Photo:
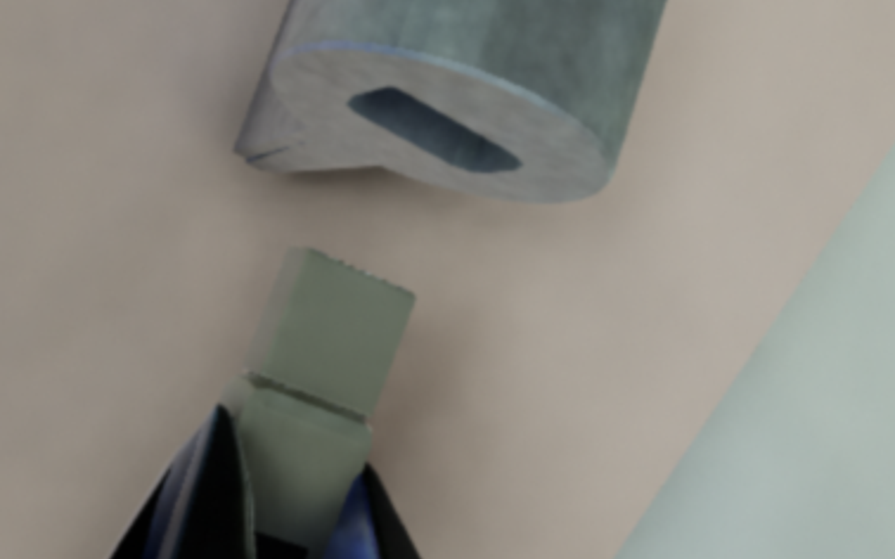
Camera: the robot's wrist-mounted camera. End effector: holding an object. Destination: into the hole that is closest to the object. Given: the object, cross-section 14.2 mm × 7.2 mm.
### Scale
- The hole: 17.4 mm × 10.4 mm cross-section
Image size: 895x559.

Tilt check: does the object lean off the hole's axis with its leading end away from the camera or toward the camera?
Toward
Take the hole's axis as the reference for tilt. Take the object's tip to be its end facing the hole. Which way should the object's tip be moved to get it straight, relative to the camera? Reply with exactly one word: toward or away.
away
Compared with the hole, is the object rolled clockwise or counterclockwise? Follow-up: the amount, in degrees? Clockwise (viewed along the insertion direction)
Counterclockwise, 2.3°
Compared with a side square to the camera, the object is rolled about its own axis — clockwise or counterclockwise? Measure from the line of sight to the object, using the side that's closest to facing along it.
Clockwise
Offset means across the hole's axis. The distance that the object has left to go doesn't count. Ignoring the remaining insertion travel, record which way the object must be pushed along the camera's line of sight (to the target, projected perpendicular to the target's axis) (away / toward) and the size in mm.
Away, 3 mm
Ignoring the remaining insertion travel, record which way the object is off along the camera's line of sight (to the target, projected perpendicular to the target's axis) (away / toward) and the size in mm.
Toward, 3 mm
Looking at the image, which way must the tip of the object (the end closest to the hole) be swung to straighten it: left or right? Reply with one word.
left
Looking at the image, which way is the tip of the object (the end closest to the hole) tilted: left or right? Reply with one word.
right
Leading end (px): x=353, y=269
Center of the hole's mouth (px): x=434, y=133
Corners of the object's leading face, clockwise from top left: x=287, y=243, x=308, y=245, x=419, y=295, x=395, y=290
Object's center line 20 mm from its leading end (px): x=273, y=480
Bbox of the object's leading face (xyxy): [287, 243, 419, 295]
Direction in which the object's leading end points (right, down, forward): [0.36, -0.93, 0.10]
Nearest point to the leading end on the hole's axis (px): x=382, y=286
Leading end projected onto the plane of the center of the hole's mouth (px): x=408, y=113
